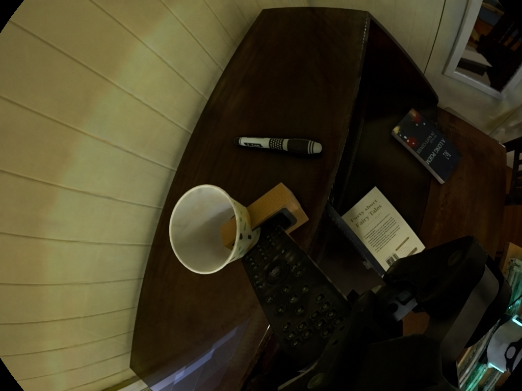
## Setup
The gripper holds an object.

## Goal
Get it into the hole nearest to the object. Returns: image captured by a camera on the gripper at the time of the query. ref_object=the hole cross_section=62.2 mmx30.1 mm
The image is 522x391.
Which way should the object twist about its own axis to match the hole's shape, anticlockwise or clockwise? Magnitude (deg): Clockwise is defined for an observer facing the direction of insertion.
clockwise, 1°
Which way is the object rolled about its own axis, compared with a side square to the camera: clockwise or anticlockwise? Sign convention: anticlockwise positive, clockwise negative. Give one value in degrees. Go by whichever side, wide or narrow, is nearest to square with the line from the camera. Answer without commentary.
15
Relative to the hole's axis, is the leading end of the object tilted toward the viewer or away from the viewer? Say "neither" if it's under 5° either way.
away
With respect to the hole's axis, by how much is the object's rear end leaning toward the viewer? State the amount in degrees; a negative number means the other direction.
18
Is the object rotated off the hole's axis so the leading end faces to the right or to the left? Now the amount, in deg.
left, 7°
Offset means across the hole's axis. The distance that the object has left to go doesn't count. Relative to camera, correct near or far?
Near
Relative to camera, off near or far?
Far
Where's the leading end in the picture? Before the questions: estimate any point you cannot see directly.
[264, 246]
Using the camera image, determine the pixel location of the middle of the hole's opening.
[265, 233]
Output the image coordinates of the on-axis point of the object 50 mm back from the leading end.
[282, 274]
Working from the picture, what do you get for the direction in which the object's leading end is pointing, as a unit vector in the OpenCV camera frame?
[-0.32, -0.32, 0.89]
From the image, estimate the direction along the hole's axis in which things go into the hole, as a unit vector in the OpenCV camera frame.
[-0.29, -0.62, 0.73]
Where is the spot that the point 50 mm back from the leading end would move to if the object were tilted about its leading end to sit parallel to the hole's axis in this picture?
[279, 284]
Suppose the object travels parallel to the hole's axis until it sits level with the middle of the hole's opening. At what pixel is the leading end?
[260, 236]
